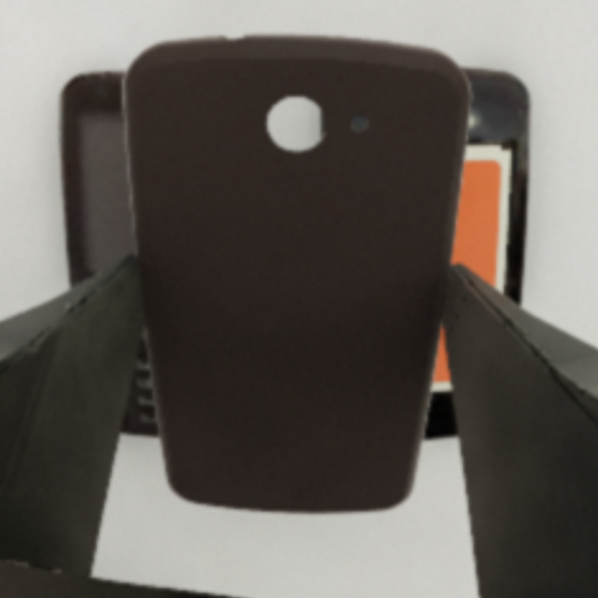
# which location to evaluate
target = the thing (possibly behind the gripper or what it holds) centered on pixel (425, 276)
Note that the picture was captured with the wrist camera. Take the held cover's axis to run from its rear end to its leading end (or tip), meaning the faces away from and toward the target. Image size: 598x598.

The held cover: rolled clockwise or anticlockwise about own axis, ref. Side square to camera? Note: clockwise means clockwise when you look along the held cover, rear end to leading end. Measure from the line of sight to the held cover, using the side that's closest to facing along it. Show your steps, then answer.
Across its leading end, its midline runs from [147, 312] to [439, 322]
Square to the camera, that would run from [146, 308] to [438, 326]
So it's rolled about 2° anticlockwise
=> anticlockwise

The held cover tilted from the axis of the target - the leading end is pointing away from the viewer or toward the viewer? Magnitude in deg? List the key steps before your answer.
If it were straight, the held cover would be seen about 23° from end-on
It's seen about 36° from end-on
Its rear end leans 36 - 23 = 13° away from the viewer, so its leading end points toward the viewer
=> toward, 13°

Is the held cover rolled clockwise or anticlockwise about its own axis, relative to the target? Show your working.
Across its leading end, its midline runs from [147, 312] to [439, 322]
Matched to the target, that would run from [147, 317] to [439, 317]
So it's rolled about 2° clockwise
=> clockwise

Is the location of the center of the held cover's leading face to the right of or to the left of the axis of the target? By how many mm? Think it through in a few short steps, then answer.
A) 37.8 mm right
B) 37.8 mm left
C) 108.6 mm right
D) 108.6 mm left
Leading end at [292, 320], target at [425, 276]
Gap along the axis ≈ 60.7 mm
Pushed straight on, it lands at [296, 246]
Its miss has a component of 118.0 px to the left
Scale that way ≈ 3.12 px/mm
Offset = 118.0 / 3.12 = 37.8 mm
=> B

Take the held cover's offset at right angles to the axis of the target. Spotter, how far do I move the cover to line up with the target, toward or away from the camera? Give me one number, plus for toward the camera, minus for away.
-20.7 mm

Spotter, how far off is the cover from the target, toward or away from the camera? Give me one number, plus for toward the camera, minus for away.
+20.7 mm

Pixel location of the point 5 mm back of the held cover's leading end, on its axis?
[291, 333]

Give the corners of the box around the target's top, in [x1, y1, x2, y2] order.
[340, 141, 512, 396]

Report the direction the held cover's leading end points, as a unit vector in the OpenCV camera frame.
[0.03, -0.35, 0.94]

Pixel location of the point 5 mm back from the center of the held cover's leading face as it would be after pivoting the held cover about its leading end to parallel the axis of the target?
[291, 328]

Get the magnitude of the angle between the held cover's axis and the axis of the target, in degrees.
13°
